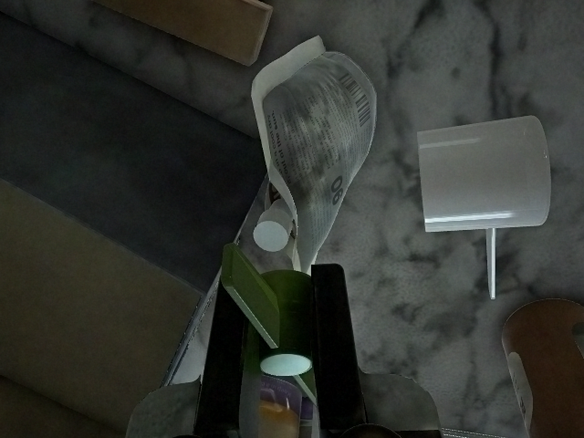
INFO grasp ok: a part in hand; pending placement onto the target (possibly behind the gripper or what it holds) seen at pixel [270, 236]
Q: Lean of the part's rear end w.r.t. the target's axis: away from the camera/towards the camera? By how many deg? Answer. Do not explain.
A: Away, 17 deg

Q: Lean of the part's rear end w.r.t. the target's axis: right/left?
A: Right
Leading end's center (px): [283, 284]
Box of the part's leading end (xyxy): [247, 264, 318, 303]
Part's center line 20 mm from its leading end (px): [284, 363]
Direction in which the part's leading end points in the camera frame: [-0.02, -0.76, 0.65]
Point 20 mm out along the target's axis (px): [253, 278]
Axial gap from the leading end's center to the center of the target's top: 19.6 mm
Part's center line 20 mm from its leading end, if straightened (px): [265, 342]
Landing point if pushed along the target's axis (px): [296, 242]
